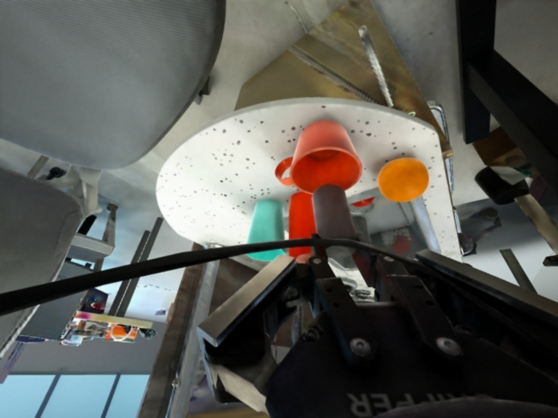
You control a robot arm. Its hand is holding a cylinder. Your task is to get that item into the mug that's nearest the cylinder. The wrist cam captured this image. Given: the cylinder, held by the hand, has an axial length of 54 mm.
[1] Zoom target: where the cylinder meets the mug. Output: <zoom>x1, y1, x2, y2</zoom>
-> <zoom>240, 90, 440, 290</zoom>
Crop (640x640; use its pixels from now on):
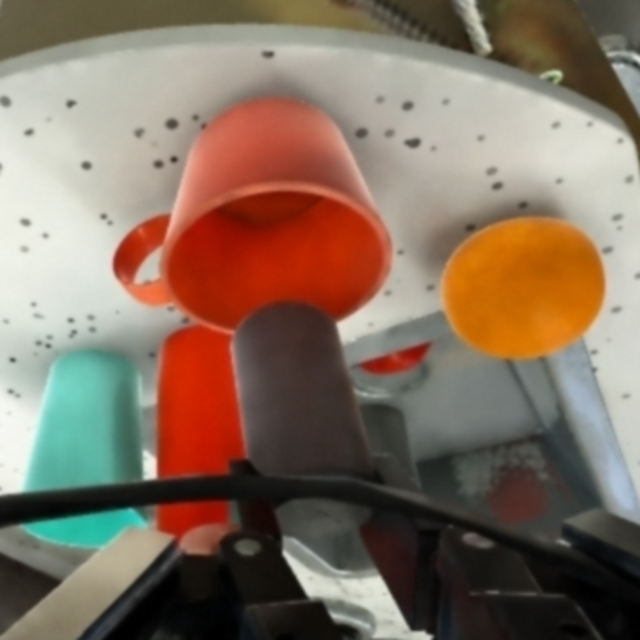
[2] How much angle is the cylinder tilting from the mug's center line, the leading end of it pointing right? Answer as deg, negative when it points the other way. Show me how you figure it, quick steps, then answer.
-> Leading end at (281, 330)
50 mm back along its center line: (315, 499)
If it were straight, that would be at (294, 506)
The difference has a component of 21.6 px right
At about 4.63 px/mm, that's 21.6 / 4.63 = 4.7 mm
Its tail end leans asin(4.7 / 50) = 5° that way, so its leading end points left
=> -5
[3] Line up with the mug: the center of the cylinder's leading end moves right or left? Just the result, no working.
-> Left
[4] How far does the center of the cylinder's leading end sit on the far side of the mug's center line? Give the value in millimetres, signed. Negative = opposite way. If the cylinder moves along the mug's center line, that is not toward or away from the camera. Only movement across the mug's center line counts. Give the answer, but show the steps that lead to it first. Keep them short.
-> Leading end at (281, 330), mug at (272, 271)
Gap along the axis ≈ 9.6 mm
Pushed straight in, it lands at (279, 301)
Its miss has a component of 31.1 px away from the camera
Scale that way ≈ 2.51 px/mm
Offset = 31.1 / 2.51 = 12.4 mm
=> 12.4
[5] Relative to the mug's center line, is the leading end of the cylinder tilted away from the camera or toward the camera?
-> Away
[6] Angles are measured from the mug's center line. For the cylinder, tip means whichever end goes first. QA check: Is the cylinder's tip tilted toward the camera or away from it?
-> The tip is tilted 3° away from the camera.
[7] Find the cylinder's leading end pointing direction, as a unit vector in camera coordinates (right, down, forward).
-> [-0.02, -0.79, 0.61]
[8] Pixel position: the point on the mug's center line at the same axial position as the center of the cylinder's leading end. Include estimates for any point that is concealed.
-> (274, 299)
